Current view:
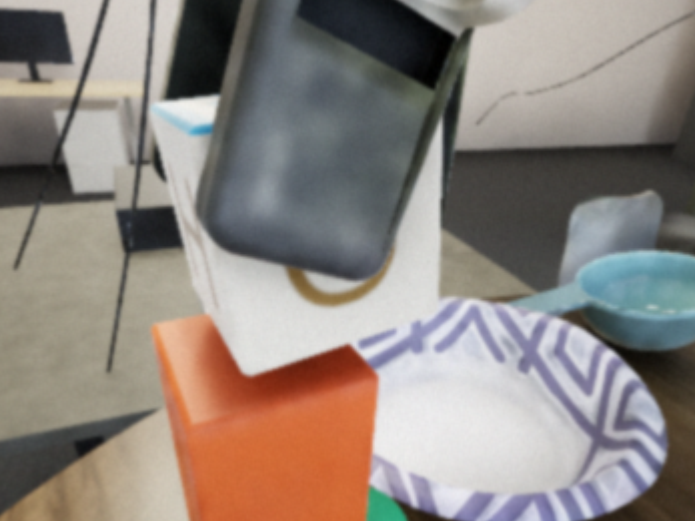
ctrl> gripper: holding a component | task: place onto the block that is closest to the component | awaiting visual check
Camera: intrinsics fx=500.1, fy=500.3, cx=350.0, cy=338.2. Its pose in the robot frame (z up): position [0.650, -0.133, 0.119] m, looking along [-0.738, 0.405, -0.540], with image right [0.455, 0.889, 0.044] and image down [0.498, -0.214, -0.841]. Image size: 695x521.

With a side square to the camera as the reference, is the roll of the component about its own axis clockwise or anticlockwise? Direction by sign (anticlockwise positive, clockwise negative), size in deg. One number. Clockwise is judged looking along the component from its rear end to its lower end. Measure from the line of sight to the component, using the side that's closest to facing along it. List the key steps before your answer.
Across its lower end, its midline runs from (216, 330) to (389, 280)
Square to the camera, that would run from (214, 315) to (401, 292)
So it's rolled about 19° anticlockwise
Final answer: 19
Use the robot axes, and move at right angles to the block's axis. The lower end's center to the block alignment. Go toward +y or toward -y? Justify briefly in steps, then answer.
Move to the right ≈ -8.3 mm, along [0.34, 0.94, 0.00]
Move further from the camera ≈ -2.8 mm, along [-0.94, 0.34, 0.00]
y: -8.3 × 0.94 + -2.8 × 0.34 = -8.8 mm
Final answer: -y
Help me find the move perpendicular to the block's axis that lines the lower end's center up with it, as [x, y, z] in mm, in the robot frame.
[-0.2, -8.8, 0.0]
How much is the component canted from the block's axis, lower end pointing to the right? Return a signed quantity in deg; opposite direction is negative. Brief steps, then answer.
Lower end at (308, 304)
10 mm back along its center line: (301, 245)
If it were straight, that would be at (308, 246)
The difference has a component of 7.4 px to the left
At about 6.6 px/mm, that's 7.4 / 6.6 = 1.1 mm
Its rear end leans asin(1.1 / 10) = 6° that way, so its lower end points to the right
Final answer: 6
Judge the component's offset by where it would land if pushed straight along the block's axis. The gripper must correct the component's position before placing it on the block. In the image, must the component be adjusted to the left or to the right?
To the left
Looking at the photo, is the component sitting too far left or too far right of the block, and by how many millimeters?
Too far right, 8.3 mm
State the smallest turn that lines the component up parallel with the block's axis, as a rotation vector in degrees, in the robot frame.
[-5, 4, 0]
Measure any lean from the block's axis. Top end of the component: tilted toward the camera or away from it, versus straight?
Away
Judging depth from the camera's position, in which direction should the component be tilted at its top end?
Toward the camera's position
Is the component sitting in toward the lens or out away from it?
out
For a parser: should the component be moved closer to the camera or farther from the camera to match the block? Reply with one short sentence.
It should be moved closer to the camera.
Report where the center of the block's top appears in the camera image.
(258, 347)
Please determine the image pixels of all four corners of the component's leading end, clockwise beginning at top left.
(195, 293), (350, 252), (441, 316), (245, 382)
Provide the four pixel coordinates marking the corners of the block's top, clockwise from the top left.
(147, 322), (307, 291), (384, 375), (184, 431)
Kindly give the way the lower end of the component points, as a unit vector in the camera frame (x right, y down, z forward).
[0.07, 0.85, 0.53]
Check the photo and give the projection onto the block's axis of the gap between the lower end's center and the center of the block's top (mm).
6.2 mm
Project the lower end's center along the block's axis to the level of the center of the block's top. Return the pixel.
(308, 336)
